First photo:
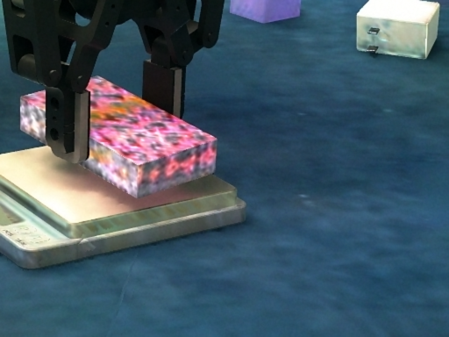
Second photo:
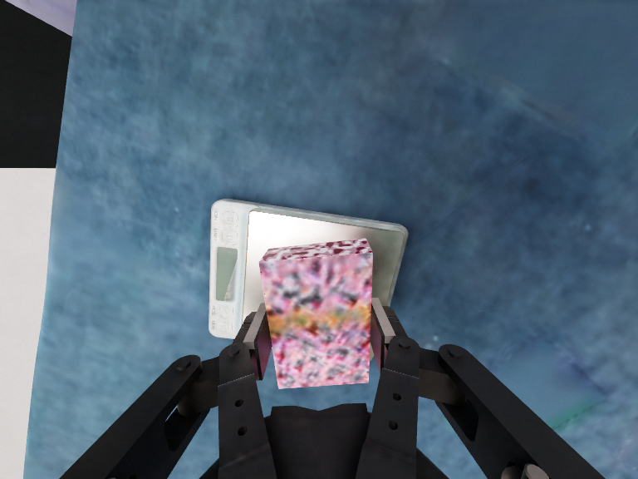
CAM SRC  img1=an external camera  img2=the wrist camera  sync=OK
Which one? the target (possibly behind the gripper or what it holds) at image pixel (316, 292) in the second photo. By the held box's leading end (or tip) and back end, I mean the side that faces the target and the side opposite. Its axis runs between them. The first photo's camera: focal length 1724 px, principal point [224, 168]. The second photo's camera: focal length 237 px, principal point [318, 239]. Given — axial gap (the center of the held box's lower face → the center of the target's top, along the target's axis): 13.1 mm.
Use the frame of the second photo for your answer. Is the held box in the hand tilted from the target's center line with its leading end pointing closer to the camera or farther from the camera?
closer
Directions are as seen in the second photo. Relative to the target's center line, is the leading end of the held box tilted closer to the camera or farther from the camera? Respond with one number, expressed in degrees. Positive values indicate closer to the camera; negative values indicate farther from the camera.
6
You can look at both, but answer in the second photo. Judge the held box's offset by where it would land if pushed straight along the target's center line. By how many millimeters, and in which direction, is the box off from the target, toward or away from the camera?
4 mm away from the camera
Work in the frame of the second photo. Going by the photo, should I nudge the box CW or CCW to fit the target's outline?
Nudge it 12° CW.
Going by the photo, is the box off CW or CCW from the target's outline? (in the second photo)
It's off 12° CCW.
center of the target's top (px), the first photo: [105, 173]
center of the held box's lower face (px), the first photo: [114, 150]
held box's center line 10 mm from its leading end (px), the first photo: [116, 133]
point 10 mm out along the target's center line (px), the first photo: [106, 155]
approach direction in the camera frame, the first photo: [-0.05, 0.93, 0.36]
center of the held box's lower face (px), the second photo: [320, 308]
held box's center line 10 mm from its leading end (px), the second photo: [320, 320]
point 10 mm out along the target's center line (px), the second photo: [316, 300]
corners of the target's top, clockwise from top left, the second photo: [247, 208], [407, 231], [373, 362], [239, 345]
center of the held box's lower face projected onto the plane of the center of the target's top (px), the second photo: [320, 298]
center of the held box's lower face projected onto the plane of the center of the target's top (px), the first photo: [114, 174]
